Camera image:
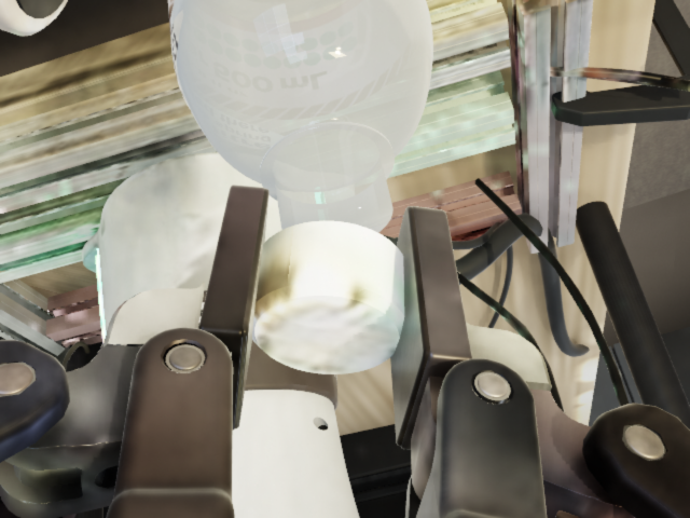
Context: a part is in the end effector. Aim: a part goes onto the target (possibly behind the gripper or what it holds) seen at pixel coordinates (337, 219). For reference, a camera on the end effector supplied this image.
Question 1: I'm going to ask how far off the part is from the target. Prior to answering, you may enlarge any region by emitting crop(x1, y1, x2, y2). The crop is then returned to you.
crop(50, 0, 430, 380)
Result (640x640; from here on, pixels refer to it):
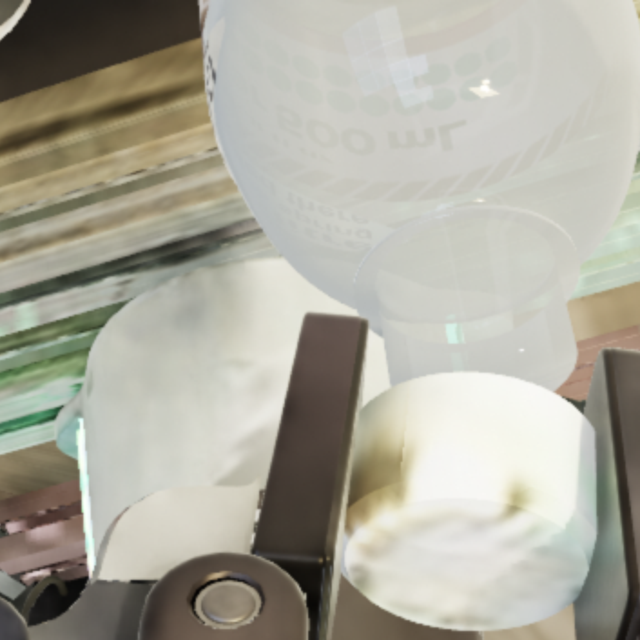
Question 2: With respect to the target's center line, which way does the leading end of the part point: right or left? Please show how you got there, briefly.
Leading end at [473, 457]
10 mm back along its center line: [468, 535]
If it were straight, that would be at [489, 542]
The difference has a component of 18.8 px left
At about 9.84 px/mm, that's 18.8 / 9.84 = 1.9 mm
Its back end leans asin(1.9 / 10) = 11° that way, so its leading end points right
Final answer: right
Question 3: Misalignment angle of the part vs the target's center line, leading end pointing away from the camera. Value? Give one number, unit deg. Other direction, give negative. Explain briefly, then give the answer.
If it were straight, the part would be seen about 62° from end-on
It's seen about 52° from end-on
Its back end leans 62 - 52 = 10° toward the camera, so its leading end points away from the camera
Final answer: 10
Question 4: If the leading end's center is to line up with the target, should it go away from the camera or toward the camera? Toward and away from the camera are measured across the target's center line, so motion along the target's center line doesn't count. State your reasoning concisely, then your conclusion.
Leading end at [473, 457], target at [484, 370]
Gap along the axis ≈ 20.5 mm
Pushed straight on, it lands at [445, 301]
Its miss has a component of 74.8 px toward the camera
Scale that way ≈ 4.66 px/mm
Offset = 74.8 / 4.66 = 16.1 mm
Final answer: away
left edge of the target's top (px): [389, 387]
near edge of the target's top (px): [474, 315]
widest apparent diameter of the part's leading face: 255 px
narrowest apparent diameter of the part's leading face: 157 px
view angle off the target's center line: 58°
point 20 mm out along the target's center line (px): [511, 511]
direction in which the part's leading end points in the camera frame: [0.04, -0.78, 0.62]
